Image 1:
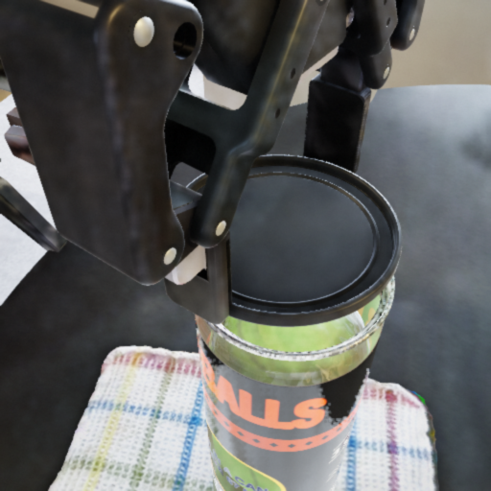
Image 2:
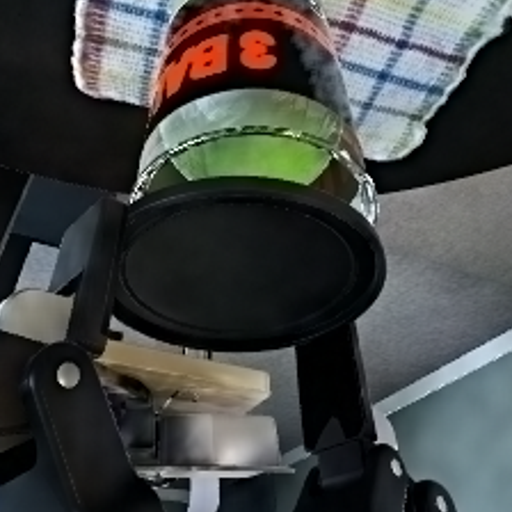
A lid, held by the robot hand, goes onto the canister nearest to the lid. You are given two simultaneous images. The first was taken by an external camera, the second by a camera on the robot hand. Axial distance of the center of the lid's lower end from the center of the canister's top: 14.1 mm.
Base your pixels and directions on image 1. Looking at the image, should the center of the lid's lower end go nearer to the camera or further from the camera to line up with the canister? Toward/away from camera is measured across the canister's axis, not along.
Nearer
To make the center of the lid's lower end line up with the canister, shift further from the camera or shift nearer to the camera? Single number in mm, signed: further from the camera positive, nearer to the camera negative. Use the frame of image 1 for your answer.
-3.6
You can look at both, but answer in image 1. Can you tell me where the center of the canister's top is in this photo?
(291, 269)
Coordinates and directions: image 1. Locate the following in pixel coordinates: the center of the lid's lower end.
(281, 234)
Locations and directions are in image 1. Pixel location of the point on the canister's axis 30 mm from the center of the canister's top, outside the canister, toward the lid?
(296, 207)
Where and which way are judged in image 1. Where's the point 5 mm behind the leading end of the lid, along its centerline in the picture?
(282, 224)
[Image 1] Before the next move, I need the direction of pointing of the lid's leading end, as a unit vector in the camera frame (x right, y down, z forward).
[0.00, 0.71, 0.71]
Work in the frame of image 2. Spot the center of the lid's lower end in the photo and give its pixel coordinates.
(238, 272)
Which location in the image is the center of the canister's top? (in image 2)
(253, 225)
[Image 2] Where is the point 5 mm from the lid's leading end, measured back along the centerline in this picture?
(238, 287)
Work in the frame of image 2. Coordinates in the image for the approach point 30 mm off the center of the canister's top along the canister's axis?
(256, 318)
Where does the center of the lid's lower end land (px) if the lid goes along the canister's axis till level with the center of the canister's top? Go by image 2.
(238, 232)
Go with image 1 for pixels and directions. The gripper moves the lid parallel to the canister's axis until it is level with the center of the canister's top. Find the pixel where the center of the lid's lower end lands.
(279, 261)
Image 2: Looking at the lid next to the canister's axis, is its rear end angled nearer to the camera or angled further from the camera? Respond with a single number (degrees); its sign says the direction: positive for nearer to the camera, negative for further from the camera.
0
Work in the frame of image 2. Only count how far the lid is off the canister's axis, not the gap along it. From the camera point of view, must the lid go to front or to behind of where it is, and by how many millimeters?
To front, 3.3 mm
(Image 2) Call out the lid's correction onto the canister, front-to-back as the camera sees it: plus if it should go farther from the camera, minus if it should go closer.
-3.3 mm
